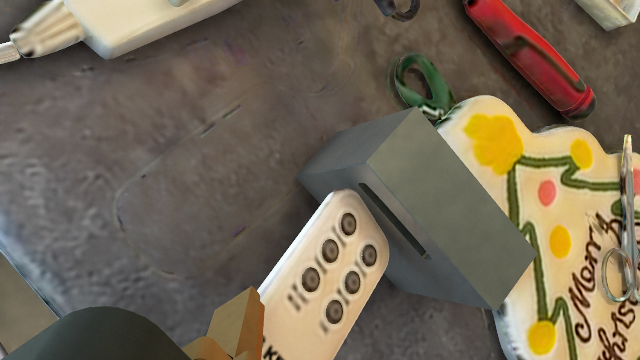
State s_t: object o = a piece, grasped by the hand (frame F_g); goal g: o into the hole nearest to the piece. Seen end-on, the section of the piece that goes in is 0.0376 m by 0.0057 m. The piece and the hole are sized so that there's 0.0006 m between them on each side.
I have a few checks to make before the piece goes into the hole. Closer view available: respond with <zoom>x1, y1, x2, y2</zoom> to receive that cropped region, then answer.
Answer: <zoom>190, 60, 490, 360</zoom>
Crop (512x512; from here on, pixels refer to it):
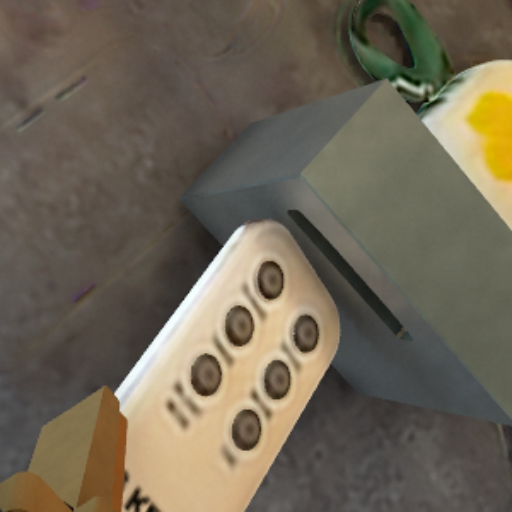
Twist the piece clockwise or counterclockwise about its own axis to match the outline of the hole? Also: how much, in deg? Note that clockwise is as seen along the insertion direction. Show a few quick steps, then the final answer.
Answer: Across its leading end, its midline runs from (273, 216) to (335, 313)
Matched to the hole, that would run from (263, 219) to (346, 311)
So it's rolled about 13° clockwise
Final answer: Counterclockwise, 13°
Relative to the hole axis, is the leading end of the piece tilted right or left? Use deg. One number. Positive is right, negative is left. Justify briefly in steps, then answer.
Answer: Leading end at (305, 266)
50 mm back along its center line: (185, 447)
If it were straight, that would be at (151, 443)
The difference has a component of 28.8 px right
At about 5.2 px/mm, that's 28.8 / 5.2 = 5.5 mm
Its rear end leans asin(5.5 / 50) = 6° that way, so its leading end points left
Final answer: -6
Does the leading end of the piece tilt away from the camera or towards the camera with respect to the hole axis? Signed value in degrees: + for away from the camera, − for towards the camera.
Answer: +16
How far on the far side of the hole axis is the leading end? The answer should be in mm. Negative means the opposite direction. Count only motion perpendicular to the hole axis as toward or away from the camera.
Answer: +8.9
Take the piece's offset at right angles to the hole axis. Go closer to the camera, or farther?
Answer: Closer.
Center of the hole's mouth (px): (351, 276)
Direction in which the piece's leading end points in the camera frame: [0.50, -0.64, 0.58]
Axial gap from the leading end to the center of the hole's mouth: 1.7 mm
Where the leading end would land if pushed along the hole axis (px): (310, 260)
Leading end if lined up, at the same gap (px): (346, 282)
